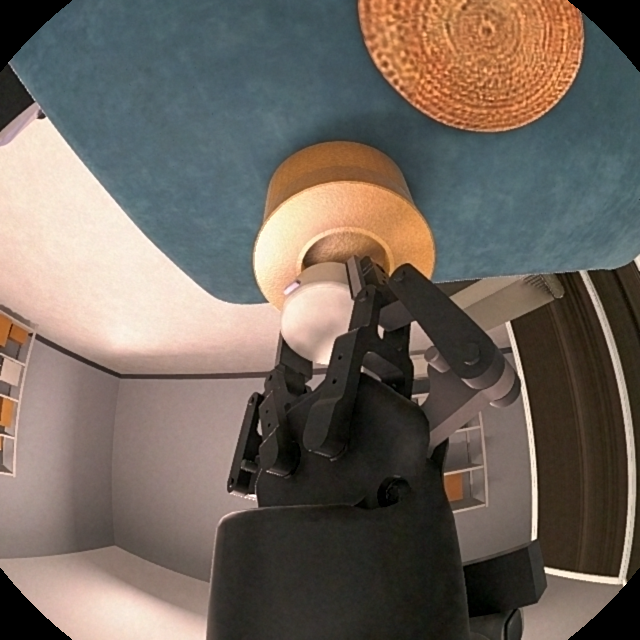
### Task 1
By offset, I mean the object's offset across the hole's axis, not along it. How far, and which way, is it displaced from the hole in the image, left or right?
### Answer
9.8 mm left
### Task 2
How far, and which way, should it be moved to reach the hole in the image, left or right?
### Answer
9.8 mm right
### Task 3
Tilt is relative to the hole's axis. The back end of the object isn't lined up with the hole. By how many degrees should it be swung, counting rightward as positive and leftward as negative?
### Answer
+5°
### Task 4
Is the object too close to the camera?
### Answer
No.
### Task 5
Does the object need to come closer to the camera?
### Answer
Yes.
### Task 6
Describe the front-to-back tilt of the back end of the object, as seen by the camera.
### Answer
Leaning toward the camera
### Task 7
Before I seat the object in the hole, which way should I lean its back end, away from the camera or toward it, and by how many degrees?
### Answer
Away from the camera, by 12 degrees.
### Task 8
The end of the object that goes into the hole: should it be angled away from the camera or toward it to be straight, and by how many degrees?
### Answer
Toward the camera, 12°
